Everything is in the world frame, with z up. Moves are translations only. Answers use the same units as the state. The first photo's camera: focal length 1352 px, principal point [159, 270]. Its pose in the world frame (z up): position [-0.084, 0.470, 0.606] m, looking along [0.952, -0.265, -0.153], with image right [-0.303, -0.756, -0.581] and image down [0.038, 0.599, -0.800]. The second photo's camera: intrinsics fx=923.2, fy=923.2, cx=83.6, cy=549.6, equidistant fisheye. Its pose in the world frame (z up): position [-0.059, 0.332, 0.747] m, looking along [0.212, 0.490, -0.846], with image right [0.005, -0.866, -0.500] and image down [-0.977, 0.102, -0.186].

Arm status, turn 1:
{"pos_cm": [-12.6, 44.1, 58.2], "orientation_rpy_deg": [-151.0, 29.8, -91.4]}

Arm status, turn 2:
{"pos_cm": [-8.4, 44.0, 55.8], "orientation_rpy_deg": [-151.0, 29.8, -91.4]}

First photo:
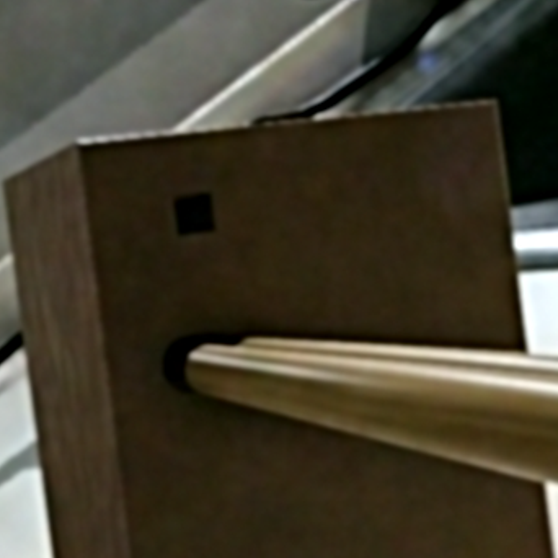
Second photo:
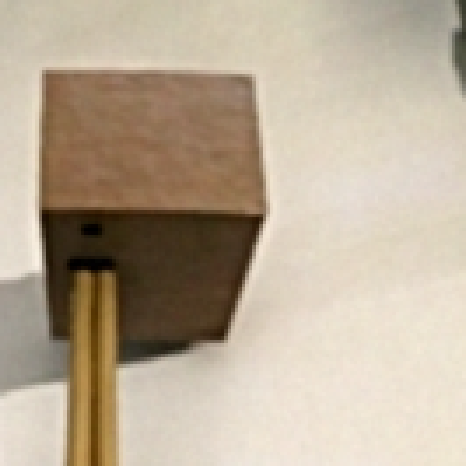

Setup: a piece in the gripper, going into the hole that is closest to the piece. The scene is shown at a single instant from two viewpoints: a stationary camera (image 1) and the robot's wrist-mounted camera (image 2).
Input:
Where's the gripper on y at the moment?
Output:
44.0 cm
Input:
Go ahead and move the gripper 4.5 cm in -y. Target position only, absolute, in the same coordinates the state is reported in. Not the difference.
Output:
[-8.4, 39.5, 55.8]
